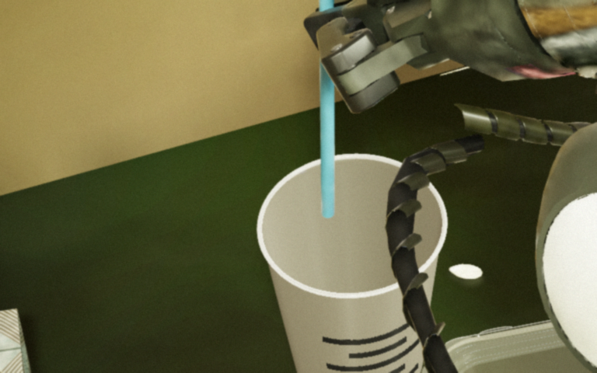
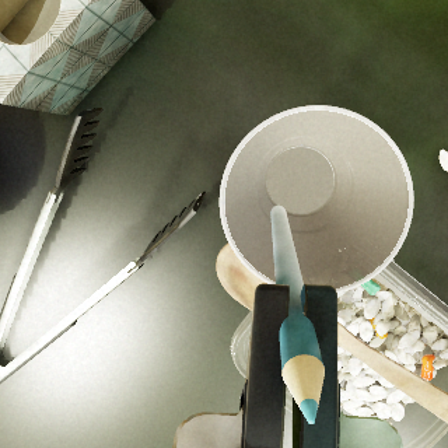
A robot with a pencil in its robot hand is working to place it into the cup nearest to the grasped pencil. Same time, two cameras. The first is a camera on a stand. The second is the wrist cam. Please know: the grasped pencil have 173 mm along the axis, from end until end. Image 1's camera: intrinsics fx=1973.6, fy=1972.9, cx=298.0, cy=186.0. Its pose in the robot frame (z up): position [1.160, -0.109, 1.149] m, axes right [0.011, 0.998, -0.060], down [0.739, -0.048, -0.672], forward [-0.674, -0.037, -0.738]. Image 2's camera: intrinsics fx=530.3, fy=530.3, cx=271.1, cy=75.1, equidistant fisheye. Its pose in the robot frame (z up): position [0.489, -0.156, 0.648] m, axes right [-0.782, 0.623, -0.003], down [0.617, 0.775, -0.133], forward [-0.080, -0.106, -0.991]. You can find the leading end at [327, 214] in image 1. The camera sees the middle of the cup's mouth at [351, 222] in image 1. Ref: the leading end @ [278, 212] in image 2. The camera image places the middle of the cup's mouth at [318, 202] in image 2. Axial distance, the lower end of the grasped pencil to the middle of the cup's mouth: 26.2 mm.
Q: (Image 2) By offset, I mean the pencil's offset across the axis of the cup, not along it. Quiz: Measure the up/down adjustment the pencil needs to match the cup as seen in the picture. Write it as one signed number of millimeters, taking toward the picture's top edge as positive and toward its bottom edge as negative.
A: +1.4 mm
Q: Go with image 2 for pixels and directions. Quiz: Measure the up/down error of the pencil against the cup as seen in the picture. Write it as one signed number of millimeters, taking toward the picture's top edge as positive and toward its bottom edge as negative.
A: -1.4 mm
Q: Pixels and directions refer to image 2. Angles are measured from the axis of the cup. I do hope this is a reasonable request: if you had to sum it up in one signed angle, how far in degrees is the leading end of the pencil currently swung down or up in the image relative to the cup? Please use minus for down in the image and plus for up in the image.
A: +3°
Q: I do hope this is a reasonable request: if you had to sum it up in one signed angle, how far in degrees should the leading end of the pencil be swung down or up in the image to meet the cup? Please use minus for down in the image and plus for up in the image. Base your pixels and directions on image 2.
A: -3°
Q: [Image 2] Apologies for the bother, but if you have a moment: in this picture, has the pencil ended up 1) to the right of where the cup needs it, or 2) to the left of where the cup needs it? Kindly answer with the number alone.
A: 2
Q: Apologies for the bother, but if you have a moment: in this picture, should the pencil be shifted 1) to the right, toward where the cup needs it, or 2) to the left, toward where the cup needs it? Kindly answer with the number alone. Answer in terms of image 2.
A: 1
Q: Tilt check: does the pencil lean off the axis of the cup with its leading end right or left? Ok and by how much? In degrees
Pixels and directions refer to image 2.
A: 1 deg left
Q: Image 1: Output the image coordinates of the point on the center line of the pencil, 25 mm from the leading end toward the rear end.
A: [327, 180]
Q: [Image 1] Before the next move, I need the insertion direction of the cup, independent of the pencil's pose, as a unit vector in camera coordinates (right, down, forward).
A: [0.06, 0.67, 0.74]
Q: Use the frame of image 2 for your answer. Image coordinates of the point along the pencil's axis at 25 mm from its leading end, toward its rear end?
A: [279, 222]
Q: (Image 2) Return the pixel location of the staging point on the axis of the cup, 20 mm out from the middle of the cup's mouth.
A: [321, 207]
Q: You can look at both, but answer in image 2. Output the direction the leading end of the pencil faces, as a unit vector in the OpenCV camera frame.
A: [-0.01, 0.09, 1.00]
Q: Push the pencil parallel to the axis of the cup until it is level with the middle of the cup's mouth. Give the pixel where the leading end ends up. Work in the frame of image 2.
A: [277, 205]
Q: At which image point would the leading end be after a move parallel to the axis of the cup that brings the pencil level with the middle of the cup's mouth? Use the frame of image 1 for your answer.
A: [330, 248]
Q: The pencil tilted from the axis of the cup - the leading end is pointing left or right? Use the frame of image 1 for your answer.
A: left
